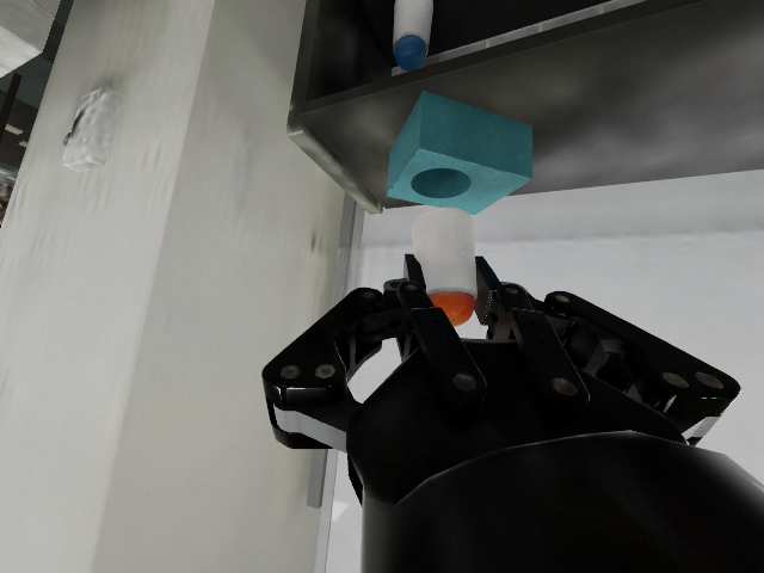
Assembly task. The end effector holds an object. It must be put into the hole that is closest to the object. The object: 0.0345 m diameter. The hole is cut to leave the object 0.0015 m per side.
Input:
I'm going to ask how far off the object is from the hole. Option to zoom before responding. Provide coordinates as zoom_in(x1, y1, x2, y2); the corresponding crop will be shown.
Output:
zoom_in(340, 130, 610, 400)
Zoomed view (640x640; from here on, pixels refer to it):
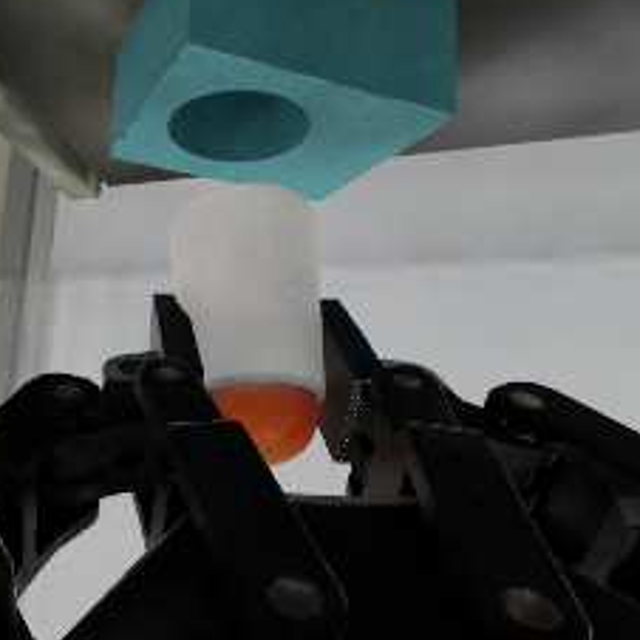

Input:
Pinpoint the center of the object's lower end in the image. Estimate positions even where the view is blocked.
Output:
[240, 223]

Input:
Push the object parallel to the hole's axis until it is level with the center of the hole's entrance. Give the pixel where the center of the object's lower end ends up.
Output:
[247, 100]

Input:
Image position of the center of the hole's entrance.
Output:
[237, 129]

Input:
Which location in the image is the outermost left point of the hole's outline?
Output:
[167, 129]

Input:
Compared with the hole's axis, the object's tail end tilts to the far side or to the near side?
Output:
Near side

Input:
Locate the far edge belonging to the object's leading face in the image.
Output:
[239, 259]

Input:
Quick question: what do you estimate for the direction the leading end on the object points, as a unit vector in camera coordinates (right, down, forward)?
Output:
[0.02, -0.93, 0.36]

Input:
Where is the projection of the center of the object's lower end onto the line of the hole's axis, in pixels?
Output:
[231, 243]

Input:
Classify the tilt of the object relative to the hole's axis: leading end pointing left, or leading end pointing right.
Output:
Left

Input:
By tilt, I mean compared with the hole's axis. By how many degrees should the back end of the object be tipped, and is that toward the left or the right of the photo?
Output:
5°, toward the left.

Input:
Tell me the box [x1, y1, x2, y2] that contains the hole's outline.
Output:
[167, 90, 310, 161]

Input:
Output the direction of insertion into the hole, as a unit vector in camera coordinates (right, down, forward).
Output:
[0.08, -0.98, 0.17]

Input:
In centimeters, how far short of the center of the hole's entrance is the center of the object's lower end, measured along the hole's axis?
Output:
3.21 cm

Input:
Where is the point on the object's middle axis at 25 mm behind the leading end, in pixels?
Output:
[246, 317]

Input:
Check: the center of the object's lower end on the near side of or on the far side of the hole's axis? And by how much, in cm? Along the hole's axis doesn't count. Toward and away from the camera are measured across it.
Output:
1.40 cm to the near side

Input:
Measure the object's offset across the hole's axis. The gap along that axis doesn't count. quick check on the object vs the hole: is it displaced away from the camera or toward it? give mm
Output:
toward the camera, 14.0 mm

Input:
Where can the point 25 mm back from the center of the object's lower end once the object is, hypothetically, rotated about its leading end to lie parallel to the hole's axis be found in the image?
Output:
[235, 324]
